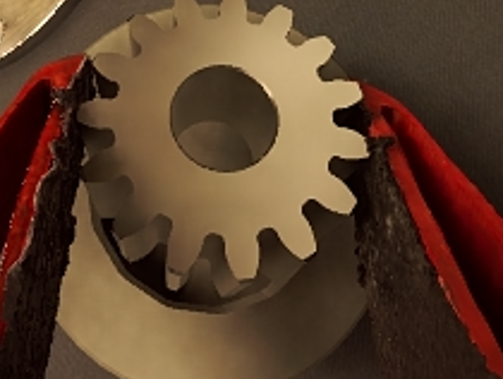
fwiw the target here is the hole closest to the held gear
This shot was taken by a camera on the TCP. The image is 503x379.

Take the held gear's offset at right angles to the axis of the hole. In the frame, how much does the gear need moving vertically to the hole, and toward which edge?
0.7 mm, toward the bottom edge
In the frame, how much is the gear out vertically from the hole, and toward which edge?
0.7 mm, toward the top edge
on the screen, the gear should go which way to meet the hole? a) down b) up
a
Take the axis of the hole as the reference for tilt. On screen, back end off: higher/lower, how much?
Higher, 7°
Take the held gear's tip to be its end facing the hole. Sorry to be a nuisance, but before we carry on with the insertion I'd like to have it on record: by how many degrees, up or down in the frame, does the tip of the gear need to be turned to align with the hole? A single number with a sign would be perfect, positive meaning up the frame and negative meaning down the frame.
+7°
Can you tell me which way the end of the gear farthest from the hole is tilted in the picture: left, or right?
Right
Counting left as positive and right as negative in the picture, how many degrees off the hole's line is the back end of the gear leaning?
-2°
